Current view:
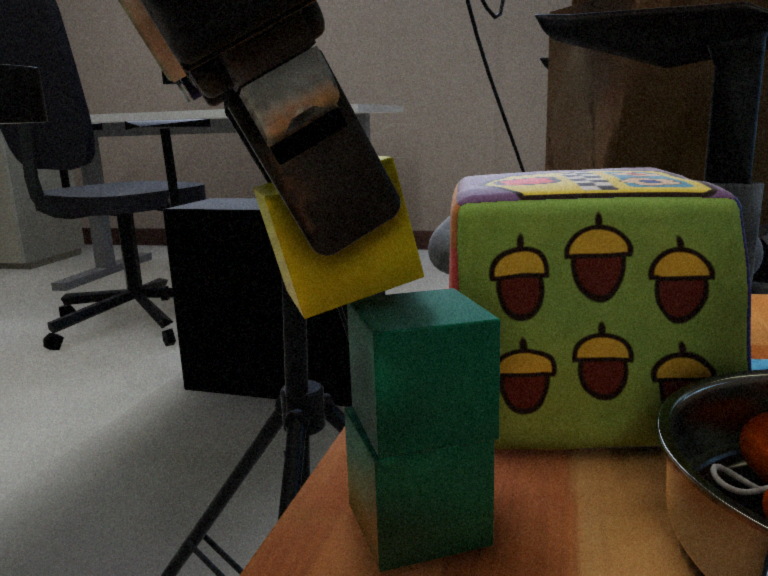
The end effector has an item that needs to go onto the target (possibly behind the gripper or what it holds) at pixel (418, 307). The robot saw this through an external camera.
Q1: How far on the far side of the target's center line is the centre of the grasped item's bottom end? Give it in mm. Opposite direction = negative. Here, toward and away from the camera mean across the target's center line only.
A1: 9.3
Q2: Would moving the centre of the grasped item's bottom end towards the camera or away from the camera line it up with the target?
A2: towards
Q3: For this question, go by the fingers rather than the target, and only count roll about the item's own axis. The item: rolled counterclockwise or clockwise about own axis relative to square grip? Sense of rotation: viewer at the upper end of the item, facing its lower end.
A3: counterclockwise
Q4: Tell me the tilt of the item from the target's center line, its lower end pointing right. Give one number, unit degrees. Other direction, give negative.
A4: 13
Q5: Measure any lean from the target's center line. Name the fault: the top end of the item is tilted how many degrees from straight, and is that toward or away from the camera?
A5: 2 degrees toward the camera
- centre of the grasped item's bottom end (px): (351, 284)
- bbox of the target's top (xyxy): [345, 286, 502, 333]
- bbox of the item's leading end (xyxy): [286, 256, 425, 319]
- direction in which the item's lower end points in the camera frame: [0.26, 0.92, 0.29]
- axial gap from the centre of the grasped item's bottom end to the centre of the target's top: 3.8 mm
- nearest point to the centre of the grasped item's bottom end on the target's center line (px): (418, 292)
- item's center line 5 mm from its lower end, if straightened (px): (350, 264)
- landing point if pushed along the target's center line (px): (352, 299)
